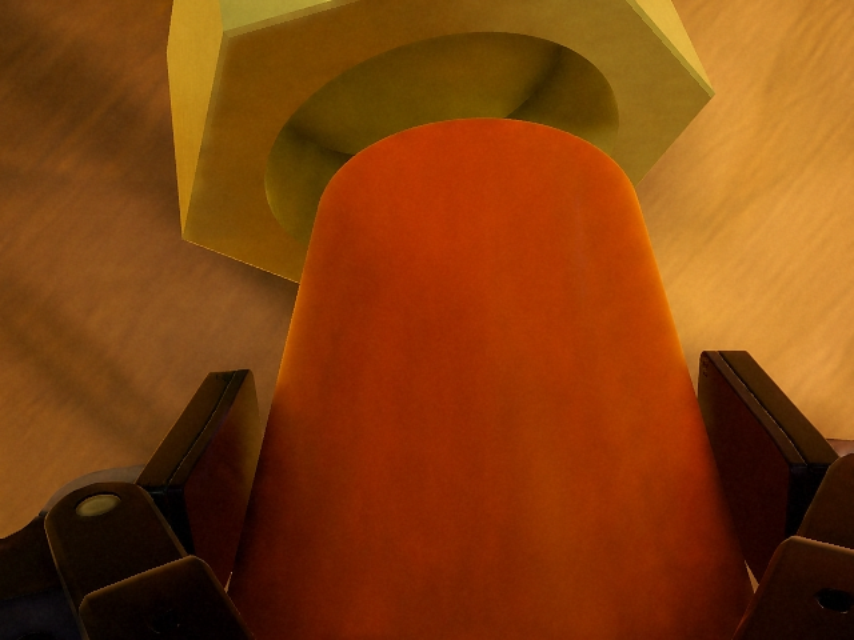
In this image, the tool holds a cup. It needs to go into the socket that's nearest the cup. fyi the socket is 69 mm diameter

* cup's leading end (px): [475, 208]
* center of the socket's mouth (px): [444, 170]
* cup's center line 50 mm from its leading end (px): [482, 477]
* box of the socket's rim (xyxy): [264, 32, 618, 267]
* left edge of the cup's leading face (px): [332, 223]
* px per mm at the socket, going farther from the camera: 3.1
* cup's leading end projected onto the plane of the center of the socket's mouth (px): [459, 151]
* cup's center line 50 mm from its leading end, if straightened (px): [548, 467]
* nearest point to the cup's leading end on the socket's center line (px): [459, 226]

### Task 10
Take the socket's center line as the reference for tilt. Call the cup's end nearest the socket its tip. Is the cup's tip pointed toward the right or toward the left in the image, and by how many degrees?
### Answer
Toward the right, 12°

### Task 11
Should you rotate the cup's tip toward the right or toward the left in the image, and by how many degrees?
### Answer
Toward the left, 12°

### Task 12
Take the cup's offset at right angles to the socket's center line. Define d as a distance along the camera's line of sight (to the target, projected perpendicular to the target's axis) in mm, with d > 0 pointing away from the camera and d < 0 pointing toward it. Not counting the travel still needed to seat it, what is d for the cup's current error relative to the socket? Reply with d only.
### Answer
-4

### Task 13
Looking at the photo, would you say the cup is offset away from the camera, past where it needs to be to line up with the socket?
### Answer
No
